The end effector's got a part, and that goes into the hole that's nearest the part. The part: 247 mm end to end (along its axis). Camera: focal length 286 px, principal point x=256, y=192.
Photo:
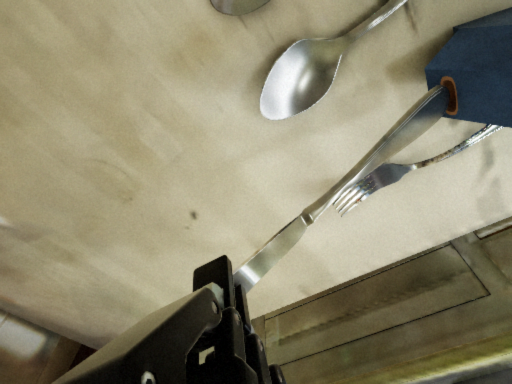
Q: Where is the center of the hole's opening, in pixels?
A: x=449, y=96

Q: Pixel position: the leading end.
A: x=447, y=94

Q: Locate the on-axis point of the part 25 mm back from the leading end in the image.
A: x=418, y=119

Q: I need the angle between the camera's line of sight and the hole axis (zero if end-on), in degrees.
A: 49.2°

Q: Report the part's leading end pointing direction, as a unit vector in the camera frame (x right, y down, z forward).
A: [0.75, -0.65, 0.11]

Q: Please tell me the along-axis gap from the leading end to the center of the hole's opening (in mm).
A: 4.0 mm

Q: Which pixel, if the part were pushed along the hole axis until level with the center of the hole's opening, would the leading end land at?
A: x=450, y=89

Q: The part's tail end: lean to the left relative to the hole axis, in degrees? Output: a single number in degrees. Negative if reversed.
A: +6.7

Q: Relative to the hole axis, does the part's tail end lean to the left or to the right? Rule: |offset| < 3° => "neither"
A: left

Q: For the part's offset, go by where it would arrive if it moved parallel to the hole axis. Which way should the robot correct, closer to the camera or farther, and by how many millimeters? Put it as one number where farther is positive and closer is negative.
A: +5.3 mm

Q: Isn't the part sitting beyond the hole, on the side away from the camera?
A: No
